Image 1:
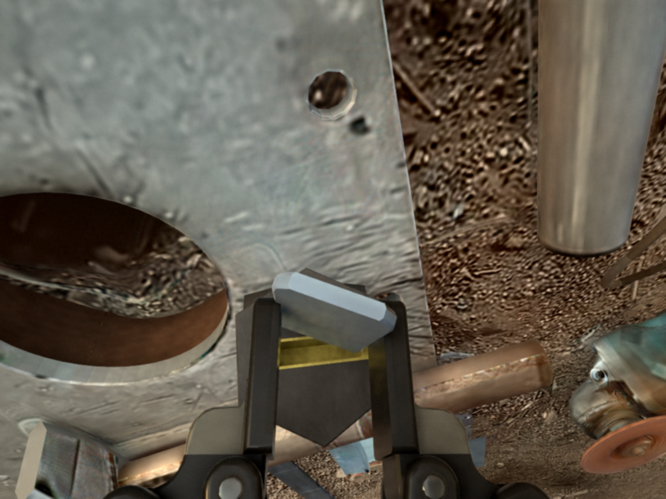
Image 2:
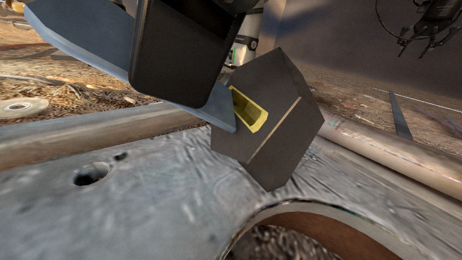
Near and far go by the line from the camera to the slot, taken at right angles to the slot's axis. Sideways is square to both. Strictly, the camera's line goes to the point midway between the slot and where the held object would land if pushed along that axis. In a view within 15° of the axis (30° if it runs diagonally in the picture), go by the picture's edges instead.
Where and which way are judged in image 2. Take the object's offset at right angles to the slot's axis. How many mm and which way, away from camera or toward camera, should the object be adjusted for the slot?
3.1 mm toward the camera.
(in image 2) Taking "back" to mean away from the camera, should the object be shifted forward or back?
forward
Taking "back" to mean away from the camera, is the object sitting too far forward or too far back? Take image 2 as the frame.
too far back
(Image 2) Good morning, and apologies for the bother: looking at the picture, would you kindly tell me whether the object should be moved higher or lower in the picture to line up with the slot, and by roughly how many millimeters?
Higher, by 4.6 mm
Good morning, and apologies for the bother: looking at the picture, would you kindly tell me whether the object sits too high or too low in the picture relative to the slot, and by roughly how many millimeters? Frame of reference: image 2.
Too low, by 4.6 mm
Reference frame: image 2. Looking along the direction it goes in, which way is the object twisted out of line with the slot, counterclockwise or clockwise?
It's twisted 25° clockwise out of line.
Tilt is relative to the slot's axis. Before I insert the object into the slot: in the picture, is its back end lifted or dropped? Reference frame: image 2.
Lifted
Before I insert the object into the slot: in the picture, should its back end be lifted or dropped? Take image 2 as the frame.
Dropped
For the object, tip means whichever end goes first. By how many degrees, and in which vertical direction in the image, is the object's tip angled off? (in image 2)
4° down
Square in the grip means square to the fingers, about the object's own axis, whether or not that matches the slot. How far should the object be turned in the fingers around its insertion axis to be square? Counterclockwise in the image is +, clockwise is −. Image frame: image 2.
18°
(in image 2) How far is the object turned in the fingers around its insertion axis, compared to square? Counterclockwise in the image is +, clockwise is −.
-18°
